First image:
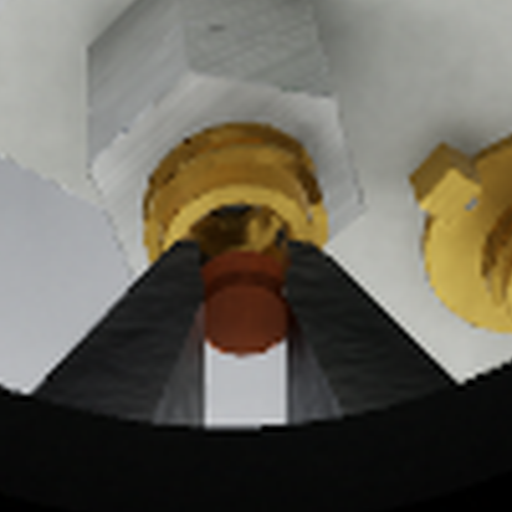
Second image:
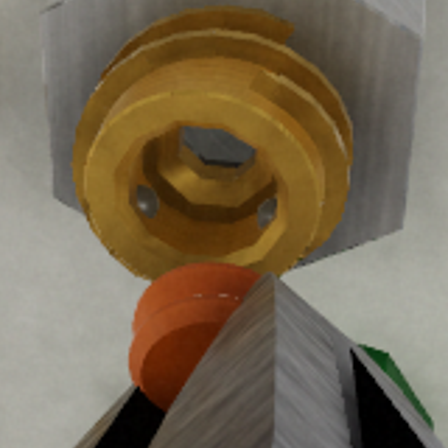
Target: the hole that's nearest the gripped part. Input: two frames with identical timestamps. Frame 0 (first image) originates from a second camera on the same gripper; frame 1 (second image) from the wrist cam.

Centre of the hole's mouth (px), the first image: [239, 249]
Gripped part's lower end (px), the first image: [243, 287]
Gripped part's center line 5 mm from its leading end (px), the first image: [244, 311]
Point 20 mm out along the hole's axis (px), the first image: [255, 354]
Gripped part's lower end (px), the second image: [213, 316]
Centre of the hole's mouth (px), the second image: [199, 199]
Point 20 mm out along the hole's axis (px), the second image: [150, 350]
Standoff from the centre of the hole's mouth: 12.4 mm
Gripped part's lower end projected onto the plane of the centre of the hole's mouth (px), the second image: [237, 226]
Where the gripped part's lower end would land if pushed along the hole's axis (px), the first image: [233, 224]
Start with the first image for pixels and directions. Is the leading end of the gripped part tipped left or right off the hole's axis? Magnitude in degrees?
Right, 4°
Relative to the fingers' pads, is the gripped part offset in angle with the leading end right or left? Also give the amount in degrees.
0°
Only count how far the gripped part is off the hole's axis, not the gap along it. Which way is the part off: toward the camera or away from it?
Toward the camera, 4.0 mm.
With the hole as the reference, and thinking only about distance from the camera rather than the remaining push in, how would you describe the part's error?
Closer to the camera than the target
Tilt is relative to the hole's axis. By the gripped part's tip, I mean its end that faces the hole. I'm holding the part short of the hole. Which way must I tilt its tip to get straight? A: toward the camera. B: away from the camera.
A
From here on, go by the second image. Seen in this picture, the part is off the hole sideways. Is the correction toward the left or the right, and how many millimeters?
Toward the left, 3.7 mm
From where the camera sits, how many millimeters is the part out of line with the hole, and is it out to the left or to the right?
3.7 mm, to the right
